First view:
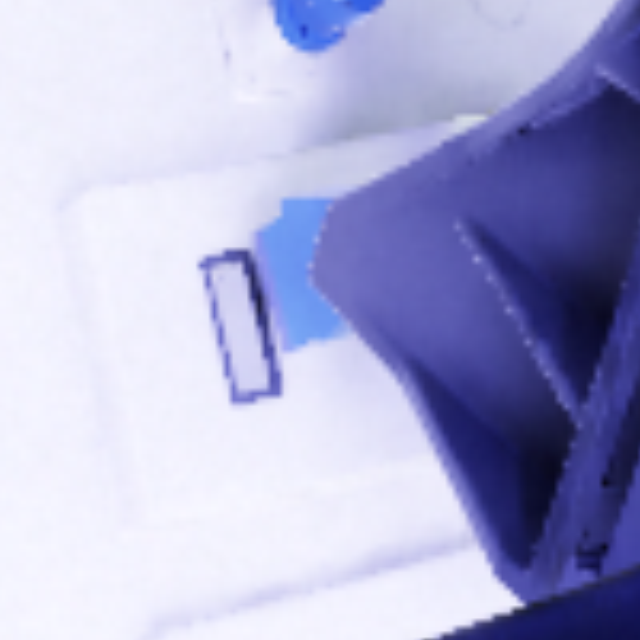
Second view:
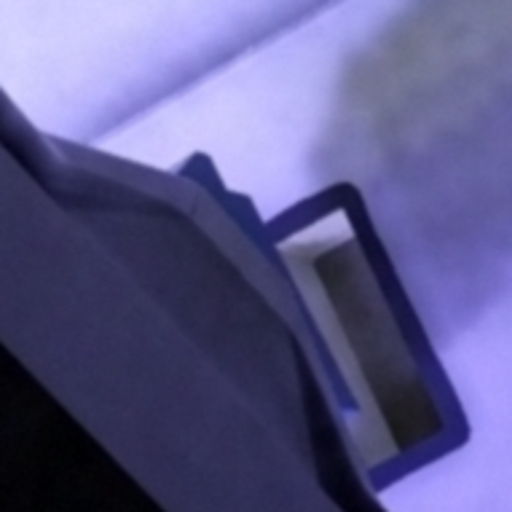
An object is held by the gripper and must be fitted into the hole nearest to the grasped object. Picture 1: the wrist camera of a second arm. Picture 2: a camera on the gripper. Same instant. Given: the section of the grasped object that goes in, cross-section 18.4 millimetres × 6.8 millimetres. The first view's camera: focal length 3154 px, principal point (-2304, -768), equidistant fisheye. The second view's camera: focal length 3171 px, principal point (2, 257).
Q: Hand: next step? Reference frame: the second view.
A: Turn the object 3° clockwise, as seen from its tail end. Move the object 0.0017 m towards the camera. Then slide it straight in.
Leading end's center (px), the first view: (283, 290)
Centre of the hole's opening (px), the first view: (241, 326)
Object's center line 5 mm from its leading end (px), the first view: (304, 278)
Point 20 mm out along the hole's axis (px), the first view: (320, 277)
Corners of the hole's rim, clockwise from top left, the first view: (208, 266), (245, 259), (274, 385), (237, 393)
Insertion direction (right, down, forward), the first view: [0.09, 0.59, 0.80]
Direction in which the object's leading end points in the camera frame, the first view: [0.08, 0.59, 0.80]
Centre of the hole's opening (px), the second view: (352, 337)
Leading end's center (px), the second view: (267, 324)
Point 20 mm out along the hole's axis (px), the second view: (251, 319)
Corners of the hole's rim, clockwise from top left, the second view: (260, 248), (341, 203), (446, 428), (362, 472)
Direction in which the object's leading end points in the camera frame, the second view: [0.45, 0.08, 0.89]
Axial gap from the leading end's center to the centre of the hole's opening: 0.0130 m
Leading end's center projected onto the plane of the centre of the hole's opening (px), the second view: (331, 335)
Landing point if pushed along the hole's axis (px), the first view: (233, 321)
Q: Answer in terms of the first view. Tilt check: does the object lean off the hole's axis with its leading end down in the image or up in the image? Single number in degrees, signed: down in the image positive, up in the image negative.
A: -1
